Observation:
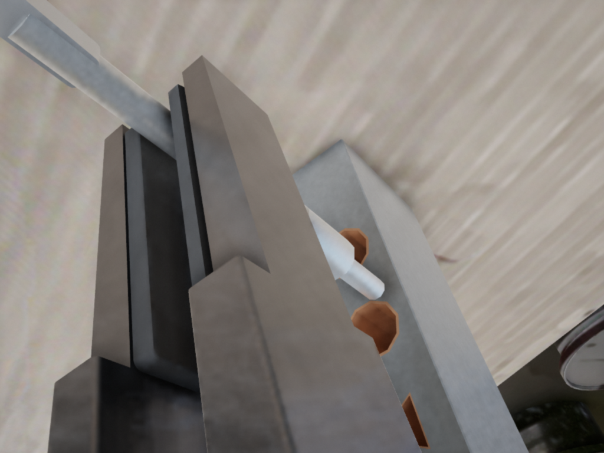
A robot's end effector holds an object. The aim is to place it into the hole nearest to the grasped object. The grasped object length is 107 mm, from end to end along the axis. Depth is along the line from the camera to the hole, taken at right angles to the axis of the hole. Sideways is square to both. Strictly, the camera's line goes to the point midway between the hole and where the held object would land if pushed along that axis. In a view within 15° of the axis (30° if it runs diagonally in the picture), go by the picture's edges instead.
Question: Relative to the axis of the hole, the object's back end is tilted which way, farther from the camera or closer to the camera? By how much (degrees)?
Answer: Farther, 0.4°
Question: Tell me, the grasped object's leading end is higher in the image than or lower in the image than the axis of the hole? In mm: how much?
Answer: Higher, 7.6 mm
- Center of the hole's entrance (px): (371,329)
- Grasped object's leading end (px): (375,289)
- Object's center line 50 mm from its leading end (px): (213,166)
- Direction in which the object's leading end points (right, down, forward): [0.59, 0.46, 0.66]
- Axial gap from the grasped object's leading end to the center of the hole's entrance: 6.8 mm
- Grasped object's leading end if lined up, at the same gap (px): (355,319)
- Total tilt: 0.6°
